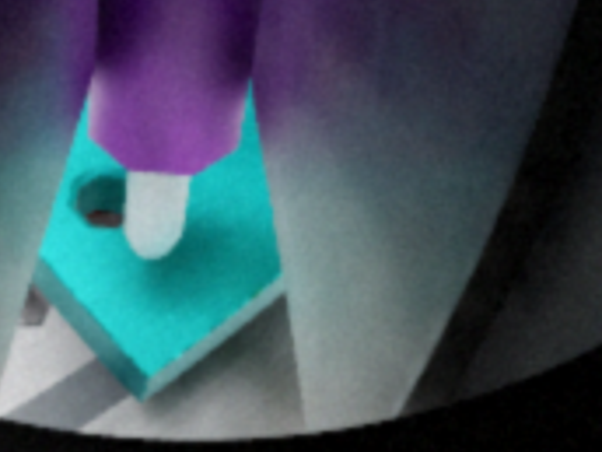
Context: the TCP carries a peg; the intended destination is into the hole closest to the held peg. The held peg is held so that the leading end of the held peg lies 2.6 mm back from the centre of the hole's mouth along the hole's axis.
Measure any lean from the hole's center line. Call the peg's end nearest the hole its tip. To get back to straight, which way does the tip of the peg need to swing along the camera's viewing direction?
Away from the camera
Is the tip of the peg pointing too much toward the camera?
Yes
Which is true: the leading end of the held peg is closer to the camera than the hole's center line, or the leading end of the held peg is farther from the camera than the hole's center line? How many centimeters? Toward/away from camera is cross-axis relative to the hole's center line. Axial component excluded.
0.87 cm closer
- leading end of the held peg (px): (150, 246)
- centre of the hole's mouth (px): (107, 197)
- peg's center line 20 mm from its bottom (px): (162, 146)
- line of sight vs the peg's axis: 40 degrees
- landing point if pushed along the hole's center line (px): (149, 254)
